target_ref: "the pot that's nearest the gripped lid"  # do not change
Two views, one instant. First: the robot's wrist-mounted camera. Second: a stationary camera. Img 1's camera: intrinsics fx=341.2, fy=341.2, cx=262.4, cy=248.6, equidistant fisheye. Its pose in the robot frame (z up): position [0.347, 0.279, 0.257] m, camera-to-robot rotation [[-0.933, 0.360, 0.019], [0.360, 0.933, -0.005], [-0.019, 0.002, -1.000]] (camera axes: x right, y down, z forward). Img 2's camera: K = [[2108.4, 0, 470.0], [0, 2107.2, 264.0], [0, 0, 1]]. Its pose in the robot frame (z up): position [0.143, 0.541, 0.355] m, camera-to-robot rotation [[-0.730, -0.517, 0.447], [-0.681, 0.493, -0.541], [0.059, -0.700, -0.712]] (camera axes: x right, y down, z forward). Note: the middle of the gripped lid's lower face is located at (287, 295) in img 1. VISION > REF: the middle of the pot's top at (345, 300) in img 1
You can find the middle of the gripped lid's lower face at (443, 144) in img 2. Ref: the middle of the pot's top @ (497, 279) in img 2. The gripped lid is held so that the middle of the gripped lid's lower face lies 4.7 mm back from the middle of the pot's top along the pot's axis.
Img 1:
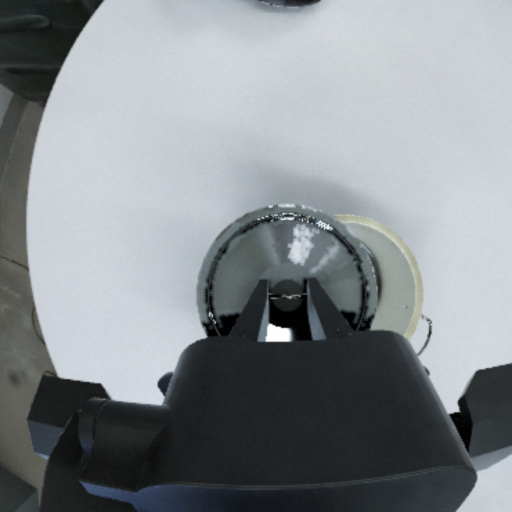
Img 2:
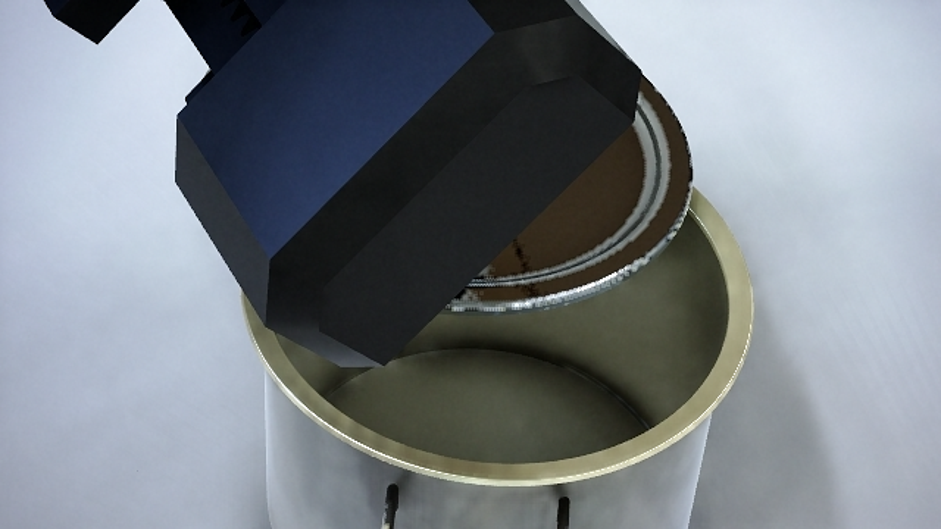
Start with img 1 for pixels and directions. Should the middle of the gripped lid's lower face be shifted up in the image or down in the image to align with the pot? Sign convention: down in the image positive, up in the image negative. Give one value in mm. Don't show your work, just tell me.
4
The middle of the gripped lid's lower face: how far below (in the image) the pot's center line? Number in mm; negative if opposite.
-4
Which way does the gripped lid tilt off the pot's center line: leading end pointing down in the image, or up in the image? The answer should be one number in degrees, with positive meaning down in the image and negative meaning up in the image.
5
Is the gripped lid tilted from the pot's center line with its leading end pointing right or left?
Right
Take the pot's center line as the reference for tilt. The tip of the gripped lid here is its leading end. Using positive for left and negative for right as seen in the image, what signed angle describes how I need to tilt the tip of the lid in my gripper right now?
2°
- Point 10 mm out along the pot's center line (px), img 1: (349, 303)
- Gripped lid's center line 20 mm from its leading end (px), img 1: (288, 296)
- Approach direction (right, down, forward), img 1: [0.02, 0.00, 1.00]
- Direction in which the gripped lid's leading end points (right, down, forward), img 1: [0.05, 0.09, 0.99]
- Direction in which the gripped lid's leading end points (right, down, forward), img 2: [-0.13, 0.74, 0.66]
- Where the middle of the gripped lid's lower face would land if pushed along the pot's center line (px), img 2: (442, 161)
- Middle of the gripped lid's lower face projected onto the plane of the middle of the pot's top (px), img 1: (286, 294)
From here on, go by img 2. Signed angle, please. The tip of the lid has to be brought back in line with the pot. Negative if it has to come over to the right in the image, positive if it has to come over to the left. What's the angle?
-4°
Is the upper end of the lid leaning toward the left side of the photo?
No
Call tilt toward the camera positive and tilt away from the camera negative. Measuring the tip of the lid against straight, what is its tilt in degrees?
+4°
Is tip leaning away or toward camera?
toward
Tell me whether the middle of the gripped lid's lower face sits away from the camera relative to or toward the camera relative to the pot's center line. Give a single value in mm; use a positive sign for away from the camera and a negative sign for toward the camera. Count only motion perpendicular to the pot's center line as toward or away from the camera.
31
